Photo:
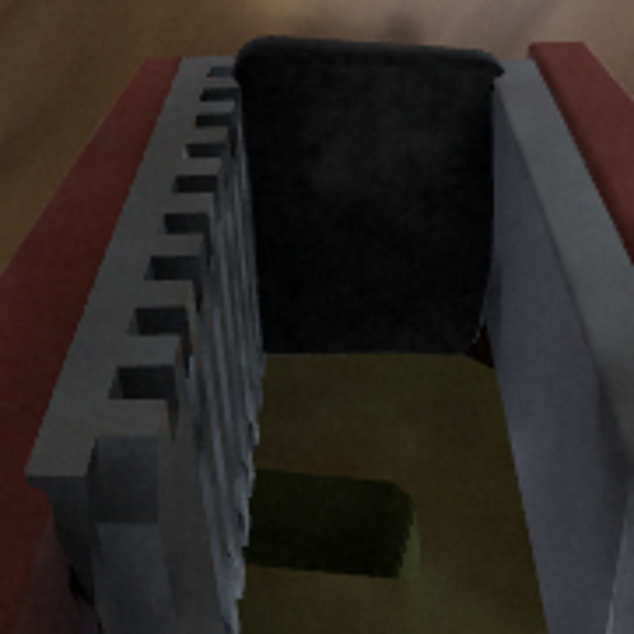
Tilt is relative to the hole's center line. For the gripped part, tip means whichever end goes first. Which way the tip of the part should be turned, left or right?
It should be turned to the left.
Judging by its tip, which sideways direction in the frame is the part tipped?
Right
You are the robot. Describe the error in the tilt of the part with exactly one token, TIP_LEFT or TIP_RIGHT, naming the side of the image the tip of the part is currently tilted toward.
TIP_RIGHT
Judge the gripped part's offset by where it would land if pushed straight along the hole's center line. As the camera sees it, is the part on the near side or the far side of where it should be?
the far side
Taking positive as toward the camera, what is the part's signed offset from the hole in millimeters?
-3 mm
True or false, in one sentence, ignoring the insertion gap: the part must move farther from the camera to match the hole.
False, it must not move farther from the camera.
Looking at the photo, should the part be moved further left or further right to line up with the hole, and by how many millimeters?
Further left, 4 mm
